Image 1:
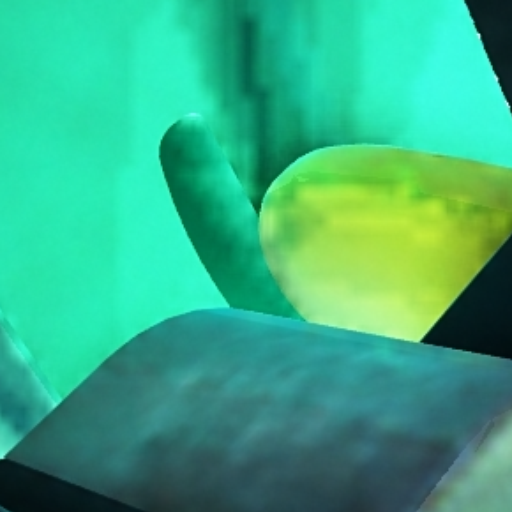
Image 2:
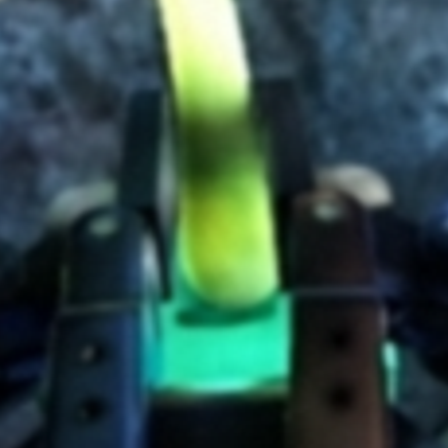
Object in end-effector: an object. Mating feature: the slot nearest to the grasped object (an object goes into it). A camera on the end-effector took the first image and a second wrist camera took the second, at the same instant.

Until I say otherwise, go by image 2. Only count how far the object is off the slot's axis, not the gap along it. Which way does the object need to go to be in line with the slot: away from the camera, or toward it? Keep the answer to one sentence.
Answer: It needs to go toward the camera.
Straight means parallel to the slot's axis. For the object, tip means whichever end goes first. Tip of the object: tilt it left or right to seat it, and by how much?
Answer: Left by 2°
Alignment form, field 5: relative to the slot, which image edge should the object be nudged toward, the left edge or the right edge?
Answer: Left edge
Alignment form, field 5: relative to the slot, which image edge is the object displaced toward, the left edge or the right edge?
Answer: Right edge
